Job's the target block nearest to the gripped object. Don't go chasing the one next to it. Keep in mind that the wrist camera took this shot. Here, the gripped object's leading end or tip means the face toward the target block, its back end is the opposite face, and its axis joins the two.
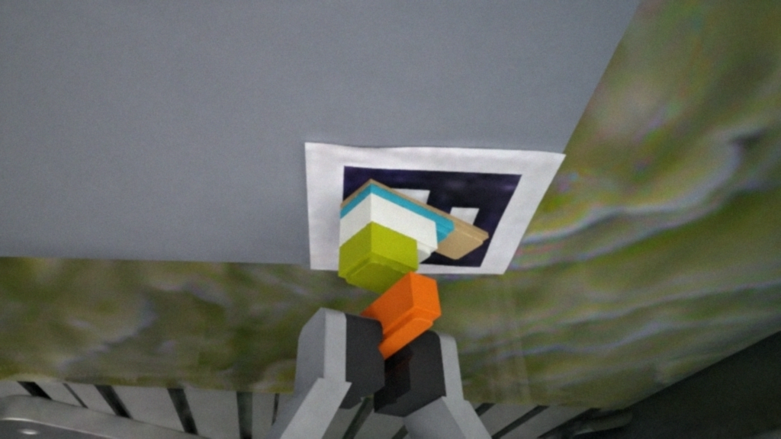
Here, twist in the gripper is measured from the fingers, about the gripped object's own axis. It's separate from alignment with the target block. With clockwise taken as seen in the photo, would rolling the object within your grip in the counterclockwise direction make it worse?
No

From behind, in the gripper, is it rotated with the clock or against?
with

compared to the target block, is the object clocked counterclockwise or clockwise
counterclockwise

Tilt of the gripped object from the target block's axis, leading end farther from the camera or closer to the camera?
farther

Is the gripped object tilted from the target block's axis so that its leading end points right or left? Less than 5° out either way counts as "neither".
neither

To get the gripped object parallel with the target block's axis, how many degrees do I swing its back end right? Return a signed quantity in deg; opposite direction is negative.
-3.0

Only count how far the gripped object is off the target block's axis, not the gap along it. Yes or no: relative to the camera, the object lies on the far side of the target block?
No

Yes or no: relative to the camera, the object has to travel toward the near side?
No
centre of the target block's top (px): (378,279)
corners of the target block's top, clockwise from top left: (342,282), (372,260), (414,276), (383,295)
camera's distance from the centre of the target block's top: 13.9 cm
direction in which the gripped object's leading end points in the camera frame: [-0.07, -0.75, 0.65]
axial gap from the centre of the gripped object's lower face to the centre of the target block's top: 10.0 mm
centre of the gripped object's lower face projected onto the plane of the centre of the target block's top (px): (384,272)
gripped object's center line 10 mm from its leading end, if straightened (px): (385,344)
